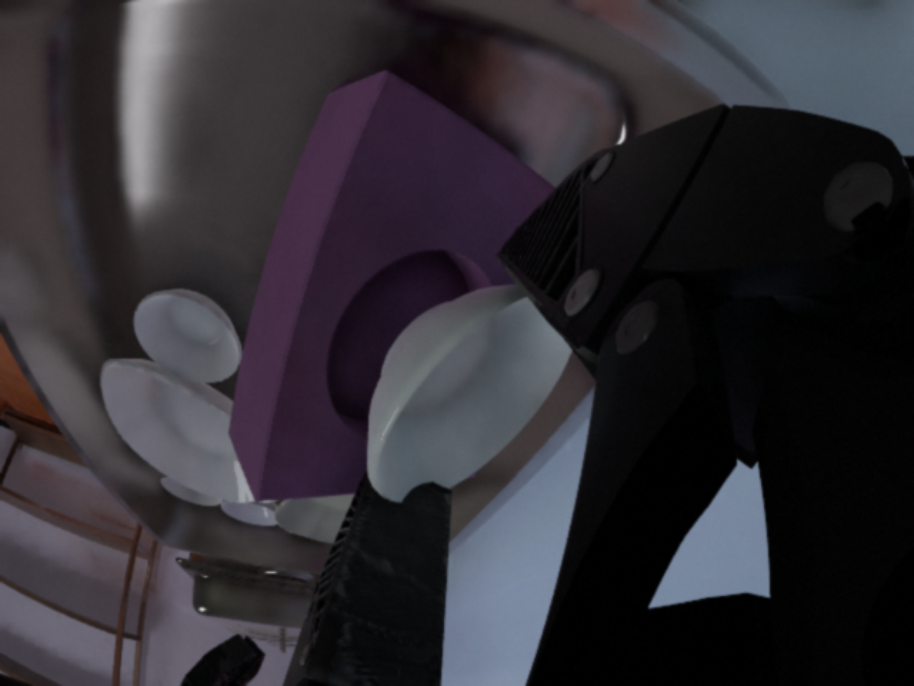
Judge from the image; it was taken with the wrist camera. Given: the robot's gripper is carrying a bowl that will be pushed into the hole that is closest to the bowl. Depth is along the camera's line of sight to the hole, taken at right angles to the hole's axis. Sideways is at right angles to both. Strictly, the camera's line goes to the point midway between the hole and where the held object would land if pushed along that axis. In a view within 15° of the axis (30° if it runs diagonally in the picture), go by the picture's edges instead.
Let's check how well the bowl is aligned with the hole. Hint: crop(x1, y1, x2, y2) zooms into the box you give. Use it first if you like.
crop(240, 160, 670, 590)
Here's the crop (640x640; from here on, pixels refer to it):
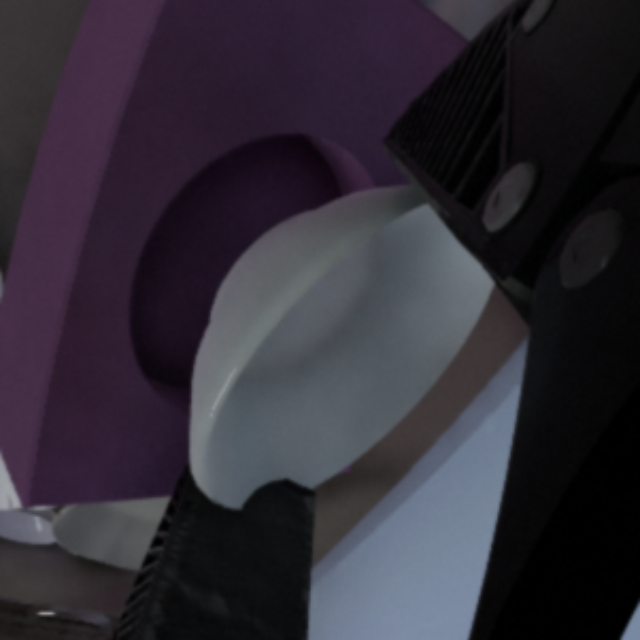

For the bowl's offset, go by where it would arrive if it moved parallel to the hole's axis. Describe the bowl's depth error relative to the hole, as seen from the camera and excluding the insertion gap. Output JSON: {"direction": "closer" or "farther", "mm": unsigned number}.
{"direction": "closer", "mm": 2.7}

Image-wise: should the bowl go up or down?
Down

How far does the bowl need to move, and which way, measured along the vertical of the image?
1.3 mm toward the bottom

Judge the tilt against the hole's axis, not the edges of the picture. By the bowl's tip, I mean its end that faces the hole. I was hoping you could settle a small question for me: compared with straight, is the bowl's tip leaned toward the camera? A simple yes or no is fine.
Yes

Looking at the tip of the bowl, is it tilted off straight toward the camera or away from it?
Toward
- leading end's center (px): (287, 289)
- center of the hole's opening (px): (274, 288)
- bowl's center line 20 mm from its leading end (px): (358, 355)
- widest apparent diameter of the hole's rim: 310 px
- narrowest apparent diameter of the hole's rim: 228 px
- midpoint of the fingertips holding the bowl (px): (345, 325)
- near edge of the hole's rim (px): (160, 214)
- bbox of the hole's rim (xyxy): [129, 133, 385, 421]
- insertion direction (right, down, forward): [-0.63, -0.36, 0.68]
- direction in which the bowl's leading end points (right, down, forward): [-0.65, -0.56, 0.51]
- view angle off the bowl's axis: 58°
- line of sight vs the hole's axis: 44°
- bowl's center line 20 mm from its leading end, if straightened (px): (358, 334)
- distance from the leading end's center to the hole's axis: 3.0 mm
